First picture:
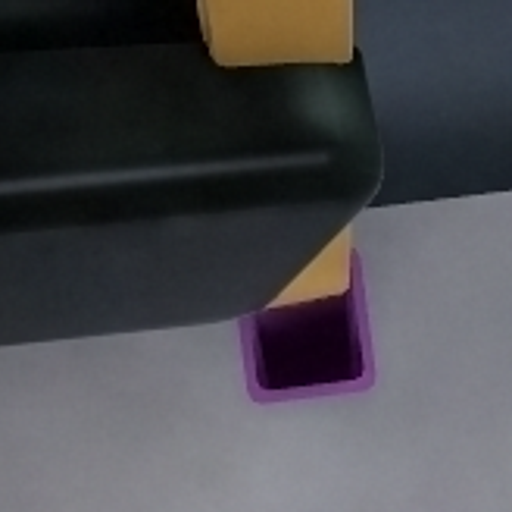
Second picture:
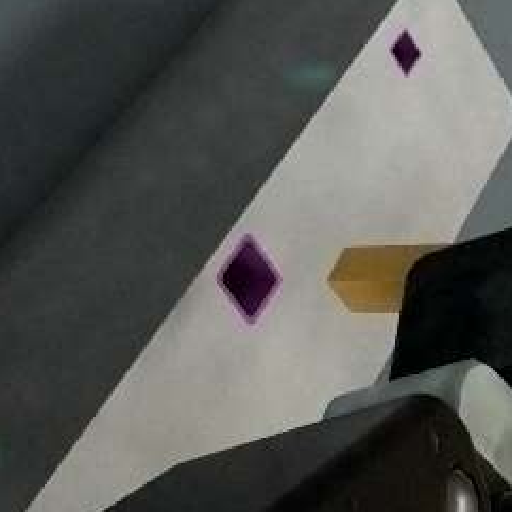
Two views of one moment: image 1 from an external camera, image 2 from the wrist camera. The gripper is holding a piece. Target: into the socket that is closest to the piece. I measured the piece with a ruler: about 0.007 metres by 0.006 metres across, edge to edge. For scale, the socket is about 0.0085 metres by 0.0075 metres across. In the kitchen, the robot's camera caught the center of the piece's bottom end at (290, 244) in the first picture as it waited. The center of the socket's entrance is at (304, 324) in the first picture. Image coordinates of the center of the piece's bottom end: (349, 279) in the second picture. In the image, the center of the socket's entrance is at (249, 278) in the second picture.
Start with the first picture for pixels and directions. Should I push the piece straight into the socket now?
Not yet. Turn the piece 4.6° clockwise, as seen from its tail end. Then slide it straight in.
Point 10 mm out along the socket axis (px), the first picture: (299, 286)
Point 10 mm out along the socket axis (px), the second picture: (299, 278)
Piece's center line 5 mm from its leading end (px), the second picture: (377, 279)
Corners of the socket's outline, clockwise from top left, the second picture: (248, 238), (277, 279), (250, 319), (219, 278)
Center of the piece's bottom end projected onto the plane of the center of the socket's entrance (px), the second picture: (248, 280)
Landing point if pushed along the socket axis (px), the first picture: (300, 324)
